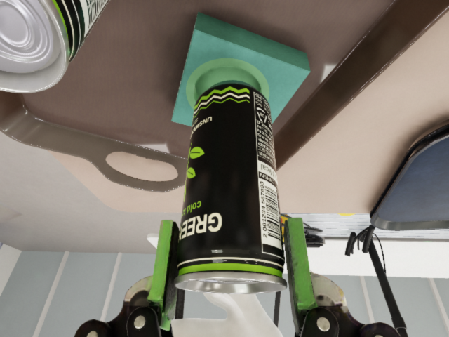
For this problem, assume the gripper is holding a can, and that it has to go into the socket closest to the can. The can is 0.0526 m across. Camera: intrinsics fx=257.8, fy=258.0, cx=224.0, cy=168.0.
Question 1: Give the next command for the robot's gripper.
Shift the can 3.8 mm left and 13.3 mm away from the camera. Then guide it straight in.
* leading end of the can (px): (232, 104)
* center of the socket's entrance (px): (227, 95)
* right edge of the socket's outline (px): (261, 97)
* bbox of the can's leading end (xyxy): [201, 79, 262, 124]
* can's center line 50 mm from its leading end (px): (231, 163)
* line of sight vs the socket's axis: 41 deg
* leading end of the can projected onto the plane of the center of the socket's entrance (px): (232, 82)
